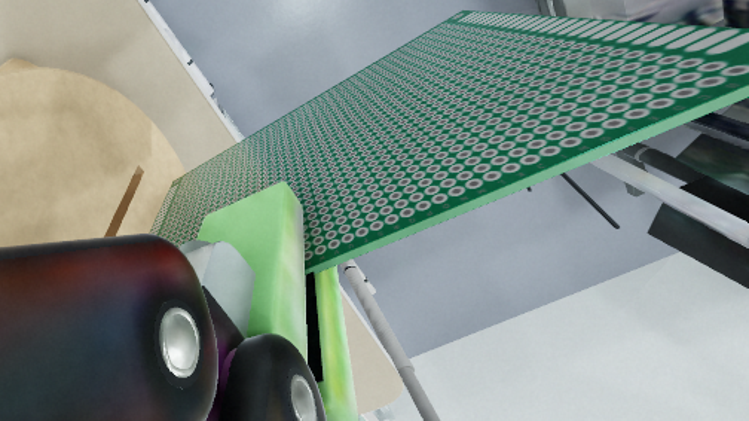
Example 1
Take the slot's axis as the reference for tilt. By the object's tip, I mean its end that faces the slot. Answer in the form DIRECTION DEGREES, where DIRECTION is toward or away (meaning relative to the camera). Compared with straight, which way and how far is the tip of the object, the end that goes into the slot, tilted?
toward 5
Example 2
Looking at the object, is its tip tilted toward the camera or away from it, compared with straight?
toward
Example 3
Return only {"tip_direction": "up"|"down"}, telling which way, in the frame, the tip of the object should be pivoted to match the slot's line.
{"tip_direction": "up"}
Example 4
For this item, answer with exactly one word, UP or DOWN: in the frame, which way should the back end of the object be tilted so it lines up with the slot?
DOWN
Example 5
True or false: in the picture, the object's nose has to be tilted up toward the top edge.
True
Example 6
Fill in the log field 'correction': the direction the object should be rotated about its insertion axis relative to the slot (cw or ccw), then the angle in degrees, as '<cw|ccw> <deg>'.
ccw 13
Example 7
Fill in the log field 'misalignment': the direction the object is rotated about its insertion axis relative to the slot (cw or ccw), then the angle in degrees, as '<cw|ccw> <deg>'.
cw 13
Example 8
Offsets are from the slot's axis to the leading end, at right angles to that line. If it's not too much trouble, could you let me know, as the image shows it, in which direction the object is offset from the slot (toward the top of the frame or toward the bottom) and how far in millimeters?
Toward the bottom of the frame, 1.5 mm
